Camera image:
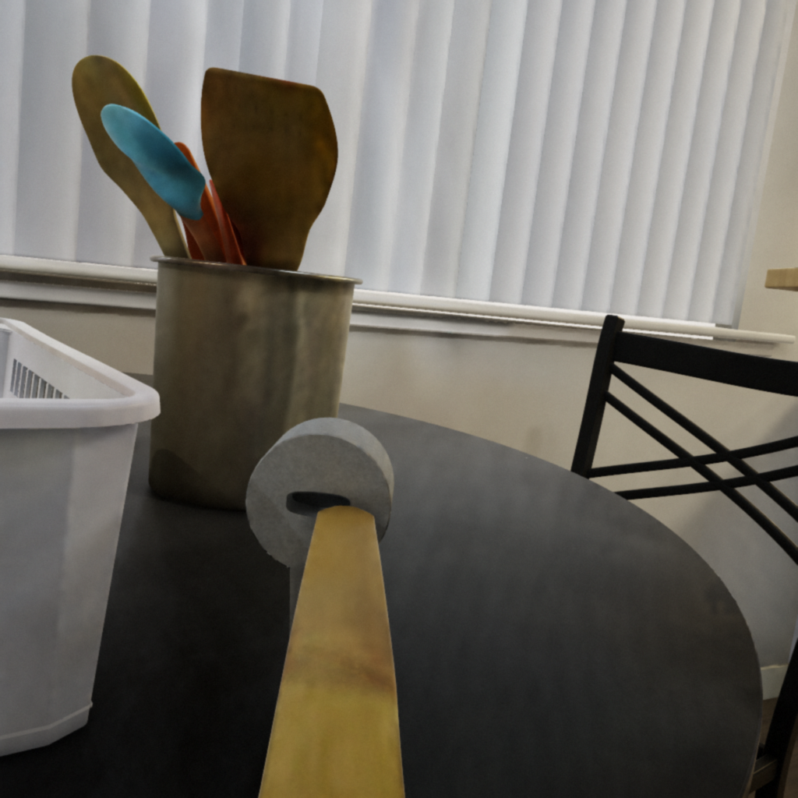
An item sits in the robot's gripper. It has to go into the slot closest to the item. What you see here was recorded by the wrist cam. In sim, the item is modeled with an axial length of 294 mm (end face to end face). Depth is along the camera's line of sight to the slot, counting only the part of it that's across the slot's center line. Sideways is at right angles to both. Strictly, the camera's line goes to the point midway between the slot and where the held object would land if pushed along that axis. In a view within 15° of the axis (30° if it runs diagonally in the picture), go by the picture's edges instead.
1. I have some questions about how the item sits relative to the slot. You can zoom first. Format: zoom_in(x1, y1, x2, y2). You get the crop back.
zoom_in(260, 410, 450, 600)
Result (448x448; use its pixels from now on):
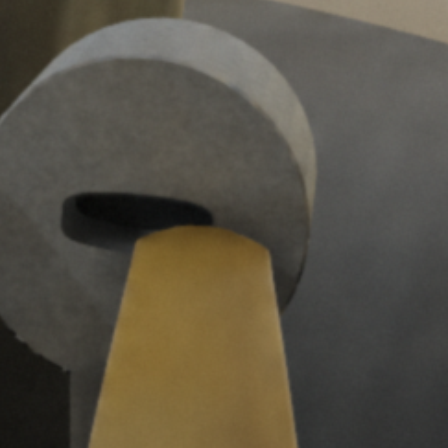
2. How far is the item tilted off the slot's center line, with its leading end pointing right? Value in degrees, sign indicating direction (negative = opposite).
-4
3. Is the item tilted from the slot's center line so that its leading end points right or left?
left
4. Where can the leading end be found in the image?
[202, 245]
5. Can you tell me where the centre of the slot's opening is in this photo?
[136, 224]
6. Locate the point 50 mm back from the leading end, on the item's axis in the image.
[194, 364]
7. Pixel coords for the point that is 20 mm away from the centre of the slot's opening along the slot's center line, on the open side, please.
[118, 263]
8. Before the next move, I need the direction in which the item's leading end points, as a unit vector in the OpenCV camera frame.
[-0.05, -0.15, 0.99]
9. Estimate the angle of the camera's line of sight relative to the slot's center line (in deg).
17°
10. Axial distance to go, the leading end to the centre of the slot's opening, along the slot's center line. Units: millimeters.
1.9 mm
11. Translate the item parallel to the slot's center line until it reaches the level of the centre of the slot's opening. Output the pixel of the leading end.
[203, 241]
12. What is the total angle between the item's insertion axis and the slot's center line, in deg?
4°
